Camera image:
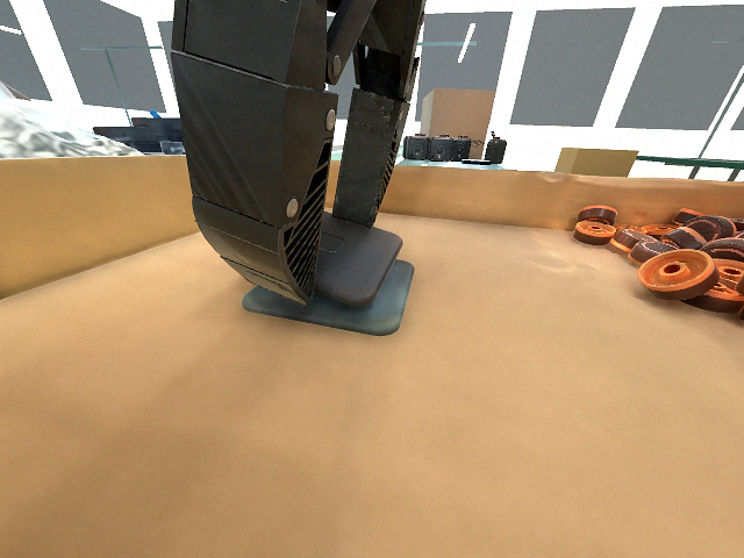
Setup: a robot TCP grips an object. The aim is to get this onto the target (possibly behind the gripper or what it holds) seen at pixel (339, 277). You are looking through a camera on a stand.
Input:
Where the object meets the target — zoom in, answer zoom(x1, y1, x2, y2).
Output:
zoom(140, 60, 530, 450)
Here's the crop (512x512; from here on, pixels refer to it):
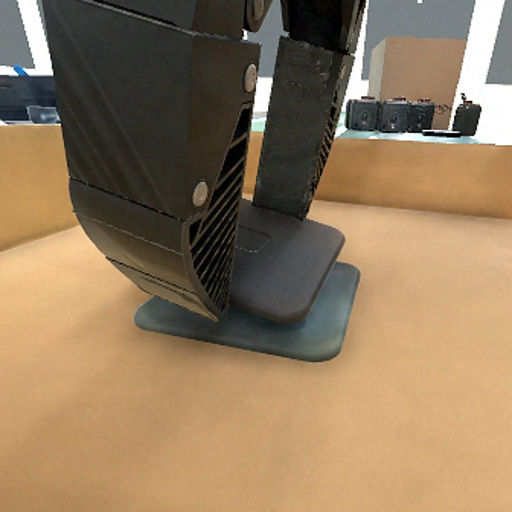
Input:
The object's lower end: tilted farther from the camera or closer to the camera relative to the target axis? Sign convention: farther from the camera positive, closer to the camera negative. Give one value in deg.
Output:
+9
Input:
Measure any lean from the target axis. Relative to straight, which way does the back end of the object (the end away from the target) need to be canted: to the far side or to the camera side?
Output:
Far side
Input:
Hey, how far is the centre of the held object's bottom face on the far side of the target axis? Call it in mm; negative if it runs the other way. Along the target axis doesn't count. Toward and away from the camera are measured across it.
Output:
+10
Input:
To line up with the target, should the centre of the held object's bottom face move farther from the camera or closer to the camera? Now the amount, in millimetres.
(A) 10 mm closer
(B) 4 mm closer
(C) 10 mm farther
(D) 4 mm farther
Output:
A
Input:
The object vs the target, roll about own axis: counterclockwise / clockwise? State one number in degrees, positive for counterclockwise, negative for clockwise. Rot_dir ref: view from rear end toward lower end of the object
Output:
-3
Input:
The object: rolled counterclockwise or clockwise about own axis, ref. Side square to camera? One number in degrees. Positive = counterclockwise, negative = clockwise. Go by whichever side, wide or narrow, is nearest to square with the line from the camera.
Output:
-23
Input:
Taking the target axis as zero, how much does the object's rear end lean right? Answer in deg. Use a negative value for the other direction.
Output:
+8
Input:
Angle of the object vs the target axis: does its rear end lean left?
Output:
No
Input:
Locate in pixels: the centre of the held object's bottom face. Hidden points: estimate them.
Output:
(243, 244)
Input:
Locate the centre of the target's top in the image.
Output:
(262, 285)
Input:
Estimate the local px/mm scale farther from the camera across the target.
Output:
1.1
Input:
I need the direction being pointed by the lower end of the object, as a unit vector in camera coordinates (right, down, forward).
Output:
[-0.19, 0.80, 0.57]
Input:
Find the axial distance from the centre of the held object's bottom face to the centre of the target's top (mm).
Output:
14 mm
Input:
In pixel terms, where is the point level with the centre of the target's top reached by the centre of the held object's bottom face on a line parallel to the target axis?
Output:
(245, 275)
